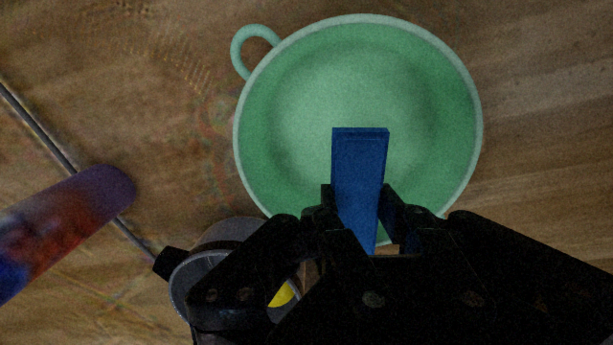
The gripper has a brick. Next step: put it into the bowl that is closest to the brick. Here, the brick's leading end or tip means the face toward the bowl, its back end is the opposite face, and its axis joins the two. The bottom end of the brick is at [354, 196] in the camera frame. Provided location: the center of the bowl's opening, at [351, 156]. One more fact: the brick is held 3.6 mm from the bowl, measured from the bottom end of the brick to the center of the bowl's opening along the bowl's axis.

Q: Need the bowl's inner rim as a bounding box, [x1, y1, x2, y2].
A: [238, 23, 475, 246]

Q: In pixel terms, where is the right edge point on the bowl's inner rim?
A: [477, 136]

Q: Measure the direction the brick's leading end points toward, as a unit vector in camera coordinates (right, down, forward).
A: [0.09, -0.44, 0.89]

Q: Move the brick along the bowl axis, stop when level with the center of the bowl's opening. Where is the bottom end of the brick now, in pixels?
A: [353, 194]

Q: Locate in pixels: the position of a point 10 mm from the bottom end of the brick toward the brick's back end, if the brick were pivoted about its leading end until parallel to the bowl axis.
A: [355, 205]

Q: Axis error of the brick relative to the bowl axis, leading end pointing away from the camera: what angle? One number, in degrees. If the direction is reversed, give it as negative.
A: 0

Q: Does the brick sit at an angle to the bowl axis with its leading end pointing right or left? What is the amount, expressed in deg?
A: 0°

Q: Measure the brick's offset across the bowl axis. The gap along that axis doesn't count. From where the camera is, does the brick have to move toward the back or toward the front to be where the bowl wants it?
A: front

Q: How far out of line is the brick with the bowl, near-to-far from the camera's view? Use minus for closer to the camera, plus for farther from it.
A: +28.0 mm

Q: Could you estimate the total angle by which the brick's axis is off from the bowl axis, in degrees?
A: 0°
